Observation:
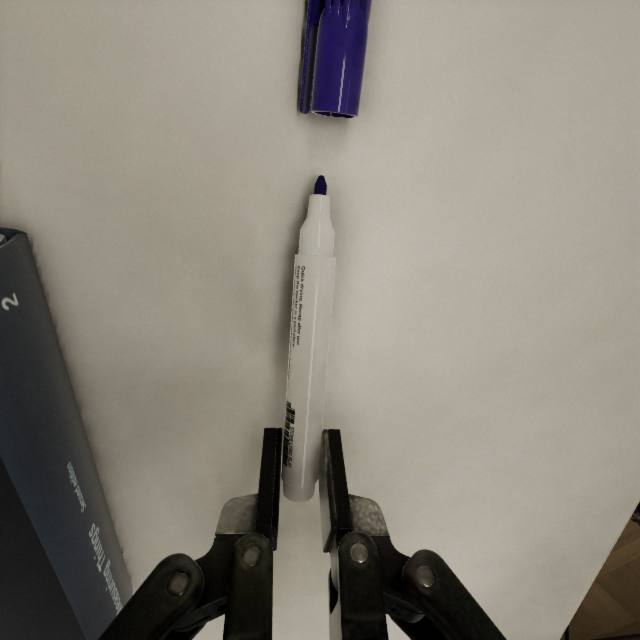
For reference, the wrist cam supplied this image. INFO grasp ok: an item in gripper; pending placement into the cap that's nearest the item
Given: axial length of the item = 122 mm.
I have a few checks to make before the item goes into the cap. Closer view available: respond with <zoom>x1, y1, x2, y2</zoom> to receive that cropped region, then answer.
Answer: <zoom>240, 20, 450, 230</zoom>
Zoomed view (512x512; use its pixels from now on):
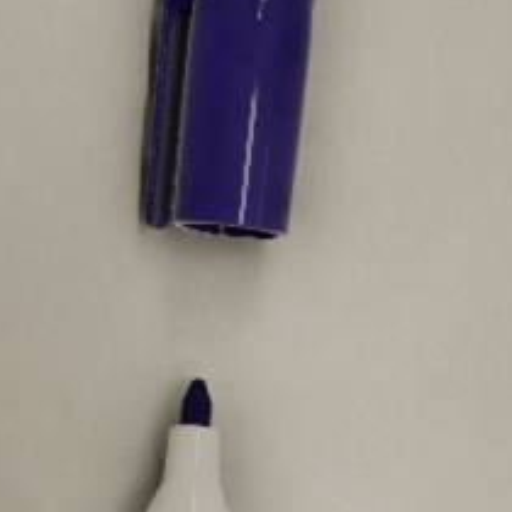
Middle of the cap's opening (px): (230, 230)
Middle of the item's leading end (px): (198, 377)
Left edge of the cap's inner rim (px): (181, 225)
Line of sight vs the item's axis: 75°
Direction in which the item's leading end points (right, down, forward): [0.07, -0.99, -0.13]
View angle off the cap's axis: 85°
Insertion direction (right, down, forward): [0.10, -0.89, -0.43]
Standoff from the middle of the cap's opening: 18.7 mm
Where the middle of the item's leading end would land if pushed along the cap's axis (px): (213, 229)
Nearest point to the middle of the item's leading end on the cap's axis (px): (214, 379)
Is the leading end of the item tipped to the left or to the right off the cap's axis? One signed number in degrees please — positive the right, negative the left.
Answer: -2
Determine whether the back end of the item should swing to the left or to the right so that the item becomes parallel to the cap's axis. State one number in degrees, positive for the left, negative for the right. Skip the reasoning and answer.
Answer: +2
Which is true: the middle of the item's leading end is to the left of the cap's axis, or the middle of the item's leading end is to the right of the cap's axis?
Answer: Left
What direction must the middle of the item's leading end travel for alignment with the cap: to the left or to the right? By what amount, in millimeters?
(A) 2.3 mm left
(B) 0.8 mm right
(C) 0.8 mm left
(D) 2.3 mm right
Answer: D
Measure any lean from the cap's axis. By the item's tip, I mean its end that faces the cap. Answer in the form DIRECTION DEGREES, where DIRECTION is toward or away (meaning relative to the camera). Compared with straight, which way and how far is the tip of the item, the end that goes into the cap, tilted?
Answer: away 18
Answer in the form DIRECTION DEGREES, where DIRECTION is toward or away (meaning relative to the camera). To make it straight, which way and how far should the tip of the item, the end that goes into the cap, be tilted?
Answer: toward 18
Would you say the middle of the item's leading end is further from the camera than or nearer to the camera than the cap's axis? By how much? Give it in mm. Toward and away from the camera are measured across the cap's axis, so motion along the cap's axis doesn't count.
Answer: Can't tell exactly from this view: probably between 6.0 mm nearer and 9.0 mm further. A closer look or another angle would help.
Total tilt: 18°
